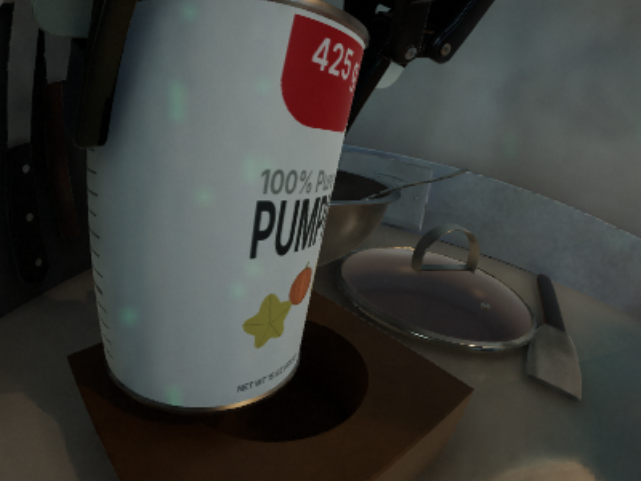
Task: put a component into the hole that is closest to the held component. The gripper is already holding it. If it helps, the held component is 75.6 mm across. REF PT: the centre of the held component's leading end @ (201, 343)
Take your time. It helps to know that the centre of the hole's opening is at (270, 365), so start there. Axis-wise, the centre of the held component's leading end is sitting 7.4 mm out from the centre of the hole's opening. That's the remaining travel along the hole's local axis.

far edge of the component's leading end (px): (207, 295)
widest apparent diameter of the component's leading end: 195 px
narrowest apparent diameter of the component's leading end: 121 px
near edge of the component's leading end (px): (196, 416)
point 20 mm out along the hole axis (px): (272, 321)
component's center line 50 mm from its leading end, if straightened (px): (194, 214)
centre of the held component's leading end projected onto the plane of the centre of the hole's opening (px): (203, 358)
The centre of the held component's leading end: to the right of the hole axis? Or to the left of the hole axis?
left
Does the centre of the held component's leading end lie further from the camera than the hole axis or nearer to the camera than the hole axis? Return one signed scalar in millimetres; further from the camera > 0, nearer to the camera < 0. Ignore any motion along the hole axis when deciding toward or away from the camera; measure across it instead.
5
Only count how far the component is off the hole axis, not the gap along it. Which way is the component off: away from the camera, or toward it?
away
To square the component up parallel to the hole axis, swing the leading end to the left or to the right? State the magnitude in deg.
right, 4.7°
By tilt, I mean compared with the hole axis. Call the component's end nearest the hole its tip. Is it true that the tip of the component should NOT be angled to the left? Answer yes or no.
yes
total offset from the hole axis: 27 mm
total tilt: 4.7°
